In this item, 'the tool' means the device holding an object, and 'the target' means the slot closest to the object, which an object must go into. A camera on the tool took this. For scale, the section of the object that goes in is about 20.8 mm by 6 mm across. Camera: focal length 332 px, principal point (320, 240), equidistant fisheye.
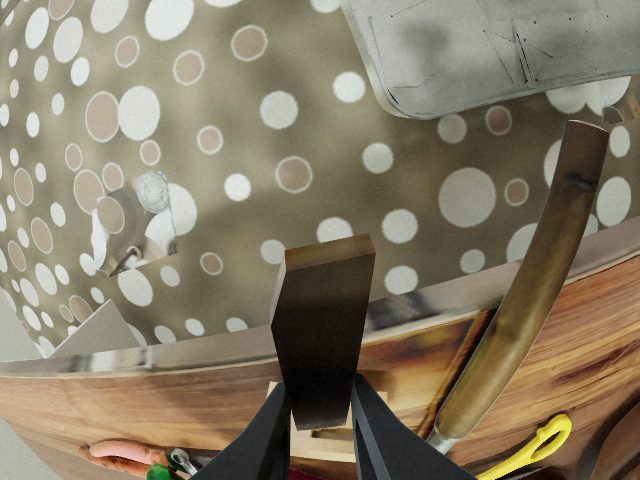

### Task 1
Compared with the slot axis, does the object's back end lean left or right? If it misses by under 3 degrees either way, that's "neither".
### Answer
neither

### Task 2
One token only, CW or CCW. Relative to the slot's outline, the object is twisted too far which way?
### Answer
CCW

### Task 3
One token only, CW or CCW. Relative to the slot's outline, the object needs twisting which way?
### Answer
CW

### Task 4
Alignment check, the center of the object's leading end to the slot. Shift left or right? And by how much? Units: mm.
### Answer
right, 5.1 mm

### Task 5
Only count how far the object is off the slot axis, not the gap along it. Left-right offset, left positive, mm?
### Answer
5.1 mm

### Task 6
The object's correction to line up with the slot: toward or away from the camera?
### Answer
Away

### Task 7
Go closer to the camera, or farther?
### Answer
Farther.
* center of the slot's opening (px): (331, 433)
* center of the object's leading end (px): (320, 422)
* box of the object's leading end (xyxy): [295, 412, 345, 431]
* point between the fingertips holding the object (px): (320, 390)
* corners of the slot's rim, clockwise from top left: (311, 425), (353, 428), (352, 441), (309, 437)
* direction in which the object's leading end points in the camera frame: [0.01, 0.77, 0.64]
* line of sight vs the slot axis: 17 degrees
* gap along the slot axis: 34.2 mm
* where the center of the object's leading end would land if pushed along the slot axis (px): (322, 442)
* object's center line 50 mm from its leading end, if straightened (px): (315, 369)
